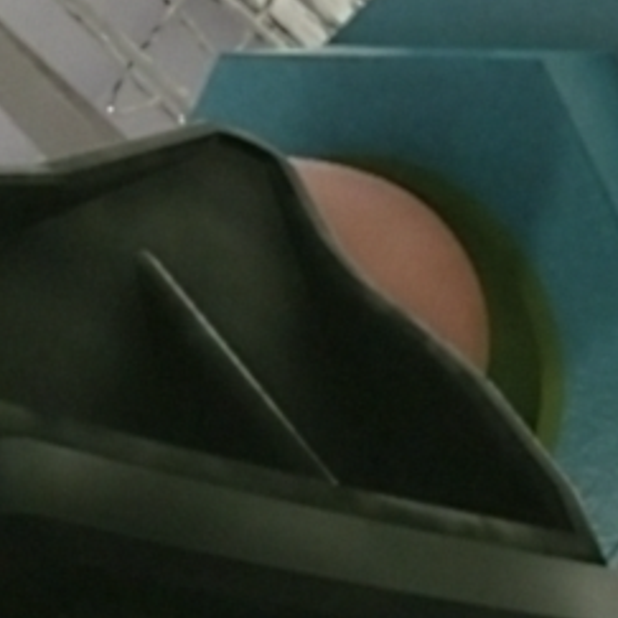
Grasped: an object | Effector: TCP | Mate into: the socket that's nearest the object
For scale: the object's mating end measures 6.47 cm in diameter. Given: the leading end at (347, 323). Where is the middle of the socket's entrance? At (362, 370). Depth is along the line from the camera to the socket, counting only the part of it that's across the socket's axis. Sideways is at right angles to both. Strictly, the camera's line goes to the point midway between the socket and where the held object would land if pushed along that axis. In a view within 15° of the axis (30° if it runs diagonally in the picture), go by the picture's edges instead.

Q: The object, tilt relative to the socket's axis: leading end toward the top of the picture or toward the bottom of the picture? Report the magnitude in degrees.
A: Up, 3.5°
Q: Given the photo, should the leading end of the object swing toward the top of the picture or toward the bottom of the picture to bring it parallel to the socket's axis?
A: Down
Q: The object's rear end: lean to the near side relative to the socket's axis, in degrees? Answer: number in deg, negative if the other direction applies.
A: 0.5
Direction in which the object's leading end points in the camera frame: [0.64, -0.10, 0.76]
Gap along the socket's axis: 3.4 mm
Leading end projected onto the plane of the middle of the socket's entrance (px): (357, 319)
